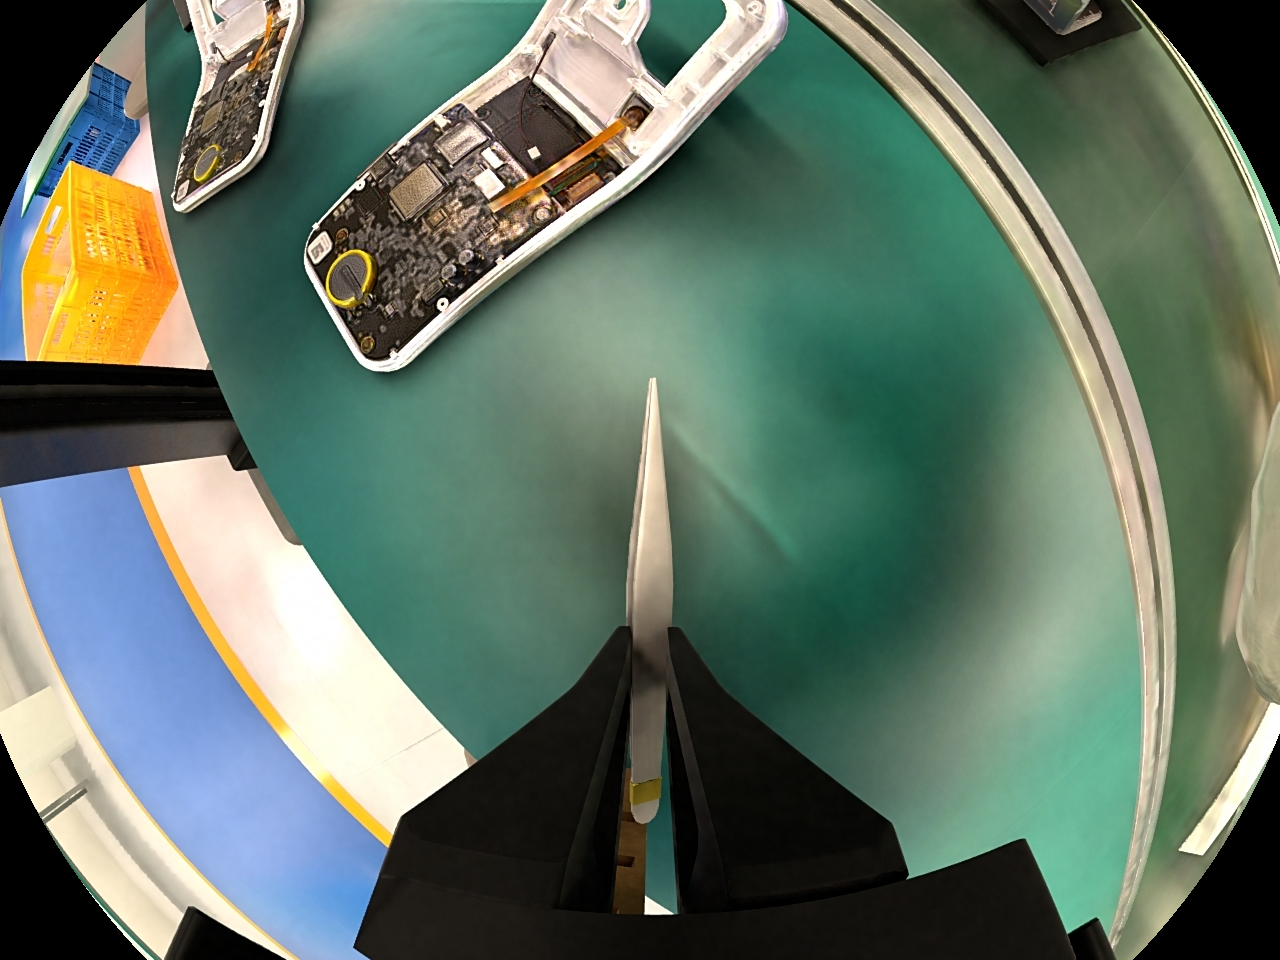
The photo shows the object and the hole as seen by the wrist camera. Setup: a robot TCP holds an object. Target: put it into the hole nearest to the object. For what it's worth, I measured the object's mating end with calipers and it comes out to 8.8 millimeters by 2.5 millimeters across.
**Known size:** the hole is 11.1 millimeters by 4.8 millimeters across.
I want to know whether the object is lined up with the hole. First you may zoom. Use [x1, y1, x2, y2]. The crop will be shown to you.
[550, 720, 730, 900]
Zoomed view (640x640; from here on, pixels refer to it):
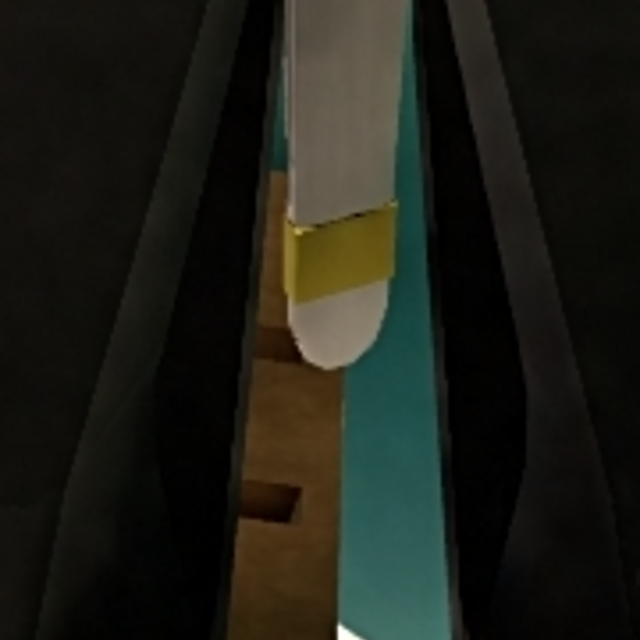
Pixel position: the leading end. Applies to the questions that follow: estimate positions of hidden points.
[337, 357]
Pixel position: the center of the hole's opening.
[239, 497]
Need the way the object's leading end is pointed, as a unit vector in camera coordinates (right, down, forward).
[0.00, 0.99, 0.14]
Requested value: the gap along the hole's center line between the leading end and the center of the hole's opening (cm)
1.68 cm
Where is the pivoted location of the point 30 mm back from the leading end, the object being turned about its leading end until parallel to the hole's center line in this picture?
[419, 110]
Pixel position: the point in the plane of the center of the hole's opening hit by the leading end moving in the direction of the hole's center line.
[298, 468]
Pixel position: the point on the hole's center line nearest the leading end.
[275, 387]
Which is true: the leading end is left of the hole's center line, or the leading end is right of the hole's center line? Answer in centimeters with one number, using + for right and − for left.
0.41
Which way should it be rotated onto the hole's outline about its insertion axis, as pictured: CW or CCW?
CW
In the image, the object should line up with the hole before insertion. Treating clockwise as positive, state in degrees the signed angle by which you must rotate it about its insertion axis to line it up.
+25°
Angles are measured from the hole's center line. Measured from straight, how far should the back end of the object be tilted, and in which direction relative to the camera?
4°, away from the camera
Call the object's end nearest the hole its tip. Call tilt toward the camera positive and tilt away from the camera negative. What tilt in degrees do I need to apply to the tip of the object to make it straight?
+4°
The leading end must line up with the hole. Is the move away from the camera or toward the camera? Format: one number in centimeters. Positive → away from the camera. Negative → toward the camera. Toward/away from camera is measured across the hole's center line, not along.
-0.55
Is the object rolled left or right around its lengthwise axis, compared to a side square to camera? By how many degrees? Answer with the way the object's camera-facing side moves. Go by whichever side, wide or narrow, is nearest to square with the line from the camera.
Right, 24°
